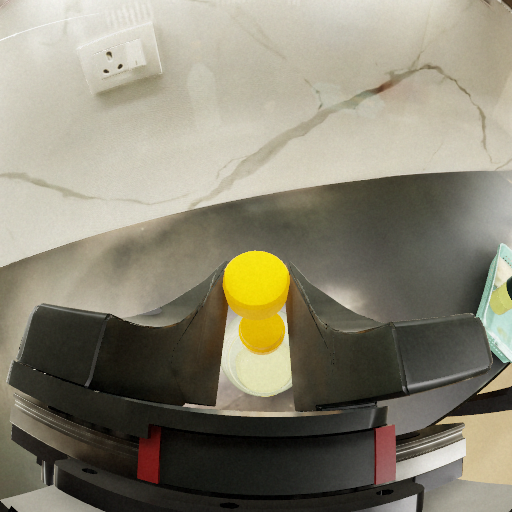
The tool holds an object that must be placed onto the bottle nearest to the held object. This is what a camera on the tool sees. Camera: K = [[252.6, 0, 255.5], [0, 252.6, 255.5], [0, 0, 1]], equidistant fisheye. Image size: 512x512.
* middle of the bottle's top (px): x=261, y=326
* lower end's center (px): x=256, y=291
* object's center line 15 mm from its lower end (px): x=255, y=277
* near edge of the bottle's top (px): x=263, y=347
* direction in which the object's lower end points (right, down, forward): [0.02, 0.57, 0.82]
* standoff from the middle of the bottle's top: 33.1 mm
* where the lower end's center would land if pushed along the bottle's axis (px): x=258, y=312
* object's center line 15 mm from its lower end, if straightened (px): x=255, y=278

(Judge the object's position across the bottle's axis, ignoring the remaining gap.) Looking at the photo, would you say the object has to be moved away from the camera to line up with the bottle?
No

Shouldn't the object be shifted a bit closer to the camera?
Yes

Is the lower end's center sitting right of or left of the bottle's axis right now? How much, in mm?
left, 1.6 mm

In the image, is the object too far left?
Yes

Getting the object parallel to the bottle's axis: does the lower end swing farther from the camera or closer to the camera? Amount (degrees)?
farther, 2°

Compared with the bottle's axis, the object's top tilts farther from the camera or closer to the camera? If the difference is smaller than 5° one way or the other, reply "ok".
ok
